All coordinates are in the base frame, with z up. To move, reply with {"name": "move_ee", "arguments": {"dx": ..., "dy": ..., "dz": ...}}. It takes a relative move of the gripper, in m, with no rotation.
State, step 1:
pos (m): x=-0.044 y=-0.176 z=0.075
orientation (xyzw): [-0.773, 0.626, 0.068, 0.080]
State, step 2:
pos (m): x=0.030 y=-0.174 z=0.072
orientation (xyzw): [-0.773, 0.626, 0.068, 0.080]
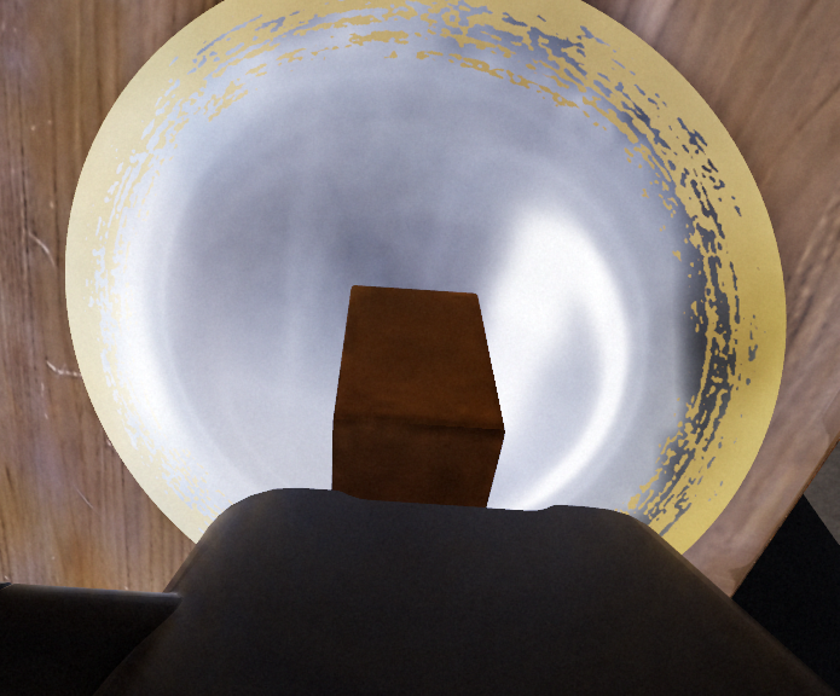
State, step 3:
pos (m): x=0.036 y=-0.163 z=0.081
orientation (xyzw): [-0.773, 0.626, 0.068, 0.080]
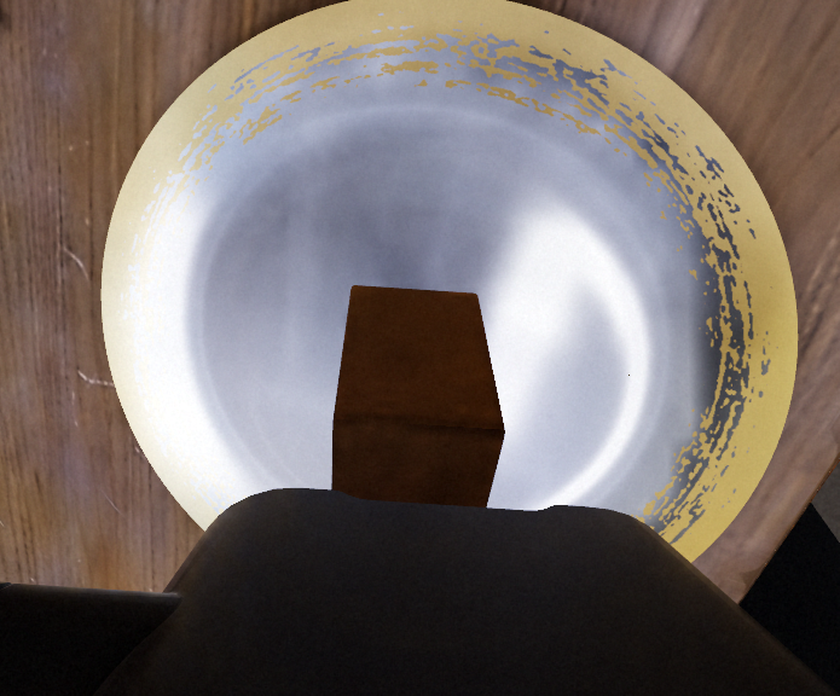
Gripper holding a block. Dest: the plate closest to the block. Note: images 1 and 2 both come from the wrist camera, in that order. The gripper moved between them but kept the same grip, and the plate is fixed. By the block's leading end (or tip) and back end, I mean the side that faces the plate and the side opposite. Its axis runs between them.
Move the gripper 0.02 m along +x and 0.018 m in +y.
{"name": "move_ee", "arguments": {"dx": 0.020, "dy": 0.018, "dz": 0.000}}
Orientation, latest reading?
[-0.773, 0.626, 0.068, 0.080]
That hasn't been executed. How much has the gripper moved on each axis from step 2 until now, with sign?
x=0.006 y=0.011 z=0.009
